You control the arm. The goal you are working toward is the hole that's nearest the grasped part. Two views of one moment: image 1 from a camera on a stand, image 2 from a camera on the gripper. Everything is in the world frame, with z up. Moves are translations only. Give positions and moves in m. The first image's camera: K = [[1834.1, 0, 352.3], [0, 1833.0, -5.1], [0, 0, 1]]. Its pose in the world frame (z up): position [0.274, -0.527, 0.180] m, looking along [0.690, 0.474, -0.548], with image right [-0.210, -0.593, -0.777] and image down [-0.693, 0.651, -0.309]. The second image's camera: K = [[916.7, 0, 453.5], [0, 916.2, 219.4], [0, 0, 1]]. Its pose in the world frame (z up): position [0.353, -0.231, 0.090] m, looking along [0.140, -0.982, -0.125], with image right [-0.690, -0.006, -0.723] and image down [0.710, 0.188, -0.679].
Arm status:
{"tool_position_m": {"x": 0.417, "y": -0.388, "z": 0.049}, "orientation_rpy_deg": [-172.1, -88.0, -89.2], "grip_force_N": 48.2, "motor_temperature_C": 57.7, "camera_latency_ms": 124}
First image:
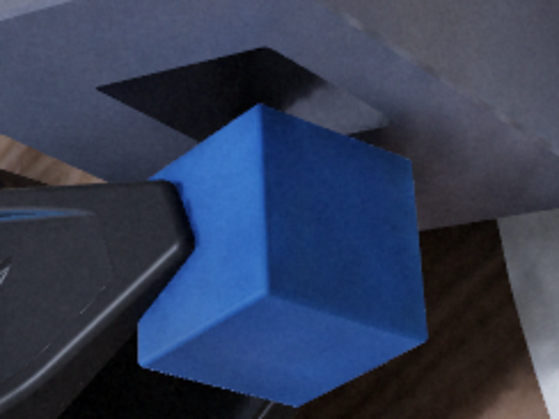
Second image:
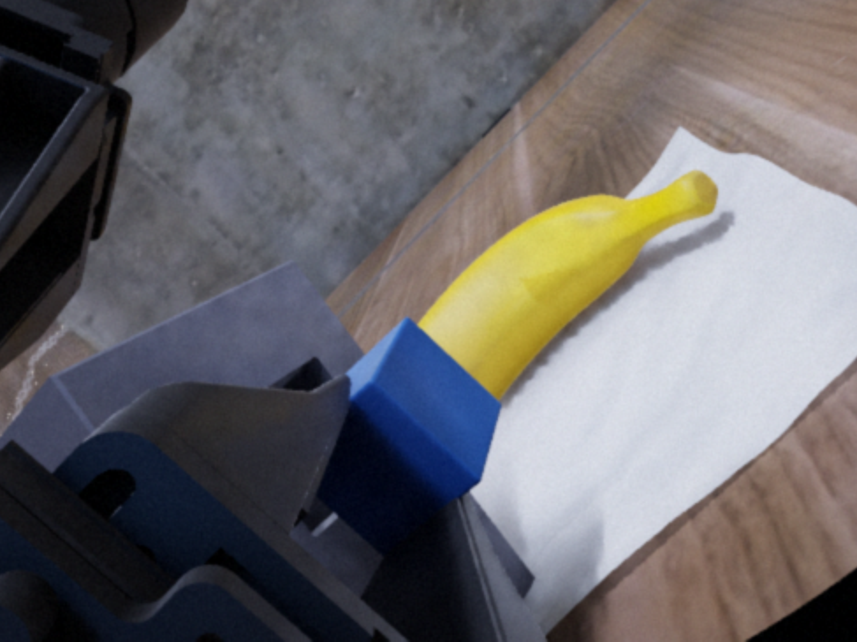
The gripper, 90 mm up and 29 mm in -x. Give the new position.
{"x": 0.388, "y": -0.388, "z": 0.139}
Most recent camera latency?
124 ms
